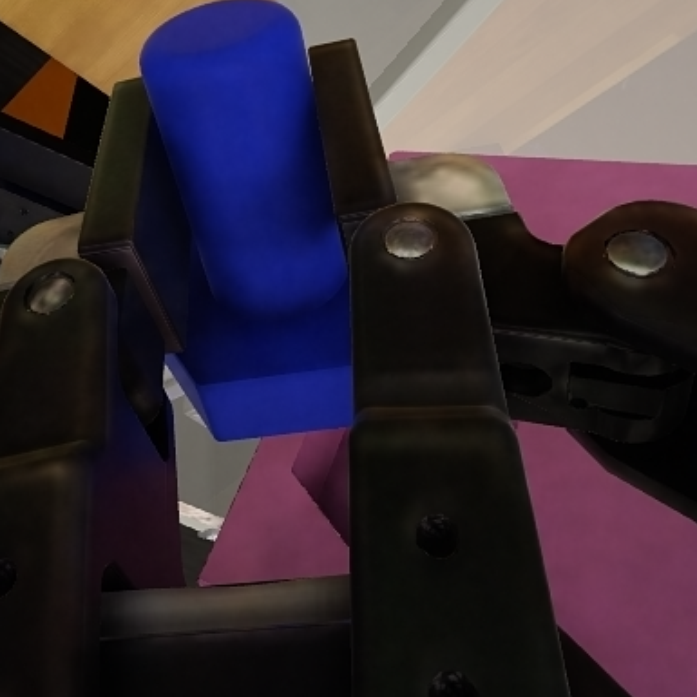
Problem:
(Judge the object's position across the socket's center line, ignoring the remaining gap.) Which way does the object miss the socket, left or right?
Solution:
left
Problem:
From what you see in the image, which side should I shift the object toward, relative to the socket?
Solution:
The right
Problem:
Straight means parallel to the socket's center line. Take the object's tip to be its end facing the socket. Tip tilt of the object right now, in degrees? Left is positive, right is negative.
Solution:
+12°
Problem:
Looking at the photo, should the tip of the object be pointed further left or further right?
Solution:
It should be pointed further right.
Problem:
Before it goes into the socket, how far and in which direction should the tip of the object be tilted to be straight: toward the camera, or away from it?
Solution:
4° away from the camera
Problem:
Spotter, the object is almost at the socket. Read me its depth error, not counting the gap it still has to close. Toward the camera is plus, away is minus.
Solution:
+5.1 mm
